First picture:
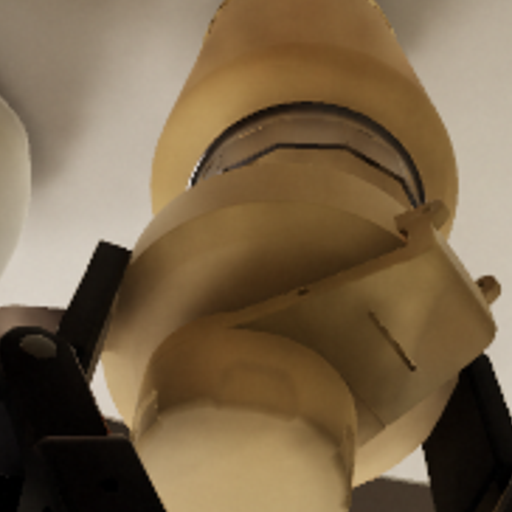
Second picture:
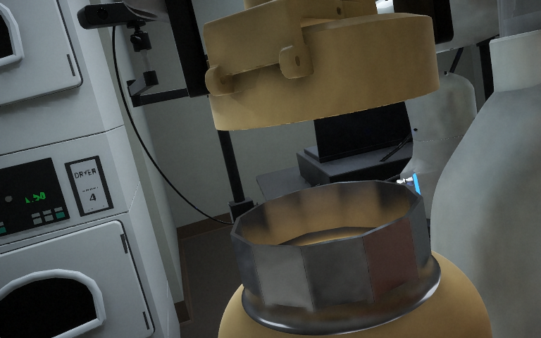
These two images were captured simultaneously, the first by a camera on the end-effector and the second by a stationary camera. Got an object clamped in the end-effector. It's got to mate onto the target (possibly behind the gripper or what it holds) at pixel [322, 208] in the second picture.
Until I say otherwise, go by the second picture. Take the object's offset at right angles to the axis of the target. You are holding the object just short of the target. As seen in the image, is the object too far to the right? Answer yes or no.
Yes
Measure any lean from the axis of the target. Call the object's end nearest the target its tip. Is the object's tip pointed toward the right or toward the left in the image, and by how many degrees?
Toward the left, 1.5°
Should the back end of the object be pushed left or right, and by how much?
Left, 1.5°
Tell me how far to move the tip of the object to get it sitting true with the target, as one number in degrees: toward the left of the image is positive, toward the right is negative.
-1.5°
